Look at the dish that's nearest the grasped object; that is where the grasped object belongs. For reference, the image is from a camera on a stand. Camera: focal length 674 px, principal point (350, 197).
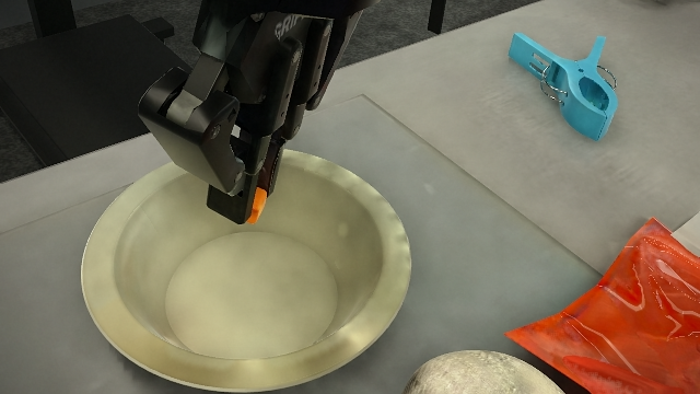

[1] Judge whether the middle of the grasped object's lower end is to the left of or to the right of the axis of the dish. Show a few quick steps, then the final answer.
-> Lower end at (241, 209), dish at (250, 246)
Gap along the axis ≈ 8.9 mm
Pushed straight in, it lands at (241, 221)
Its miss has a component of 8.1 px to the left
Scale that way ≈ 2.02 px/mm
Offset = 8.1 / 2.02 = 4.0 mm
=> Left

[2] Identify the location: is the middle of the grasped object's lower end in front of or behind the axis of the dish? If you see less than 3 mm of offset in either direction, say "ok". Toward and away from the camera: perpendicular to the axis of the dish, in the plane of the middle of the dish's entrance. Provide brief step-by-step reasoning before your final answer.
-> Lower end at (241, 209), dish at (250, 246)
Gap along the axis ≈ 8.9 mm
Pushed straight in, it lands at (241, 221)
Its miss has a component of 25.1 px away from the viewer
Scale that way ≈ 1.44 px/mm
Offset = 25.1 / 1.44 = 17.4 mm
=> Behind

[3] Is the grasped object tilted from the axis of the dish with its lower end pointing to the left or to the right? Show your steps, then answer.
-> Lower end at (241, 209)
10 mm back along its center line: (242, 194)
If it were straight, that would be at (240, 194)
The difference has a component of 1.6 px to the right
At about 2.06 px/mm, that's 1.6 / 2.06 = 0.8 mm
Its tail end leans asin(0.8 / 10) = 5° that way, so its lower end points to the left
=> Left

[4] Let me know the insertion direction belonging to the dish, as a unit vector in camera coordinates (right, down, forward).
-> [-0.08, 0.73, 0.68]

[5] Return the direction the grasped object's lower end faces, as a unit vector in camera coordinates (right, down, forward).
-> [-0.16, 0.72, 0.68]
